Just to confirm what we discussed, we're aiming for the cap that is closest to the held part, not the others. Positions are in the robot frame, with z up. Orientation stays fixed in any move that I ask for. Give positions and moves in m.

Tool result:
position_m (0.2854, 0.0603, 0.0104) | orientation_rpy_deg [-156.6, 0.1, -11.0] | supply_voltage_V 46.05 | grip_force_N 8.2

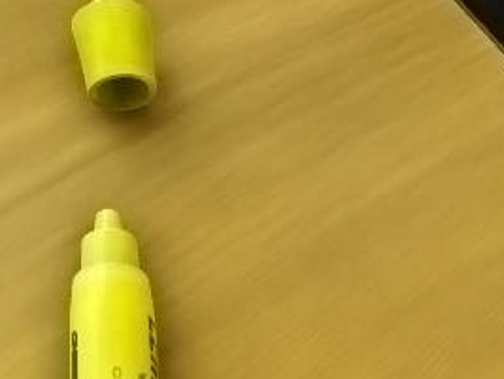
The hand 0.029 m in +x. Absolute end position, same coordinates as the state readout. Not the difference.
(0.3144, 0.0603, 0.0104)
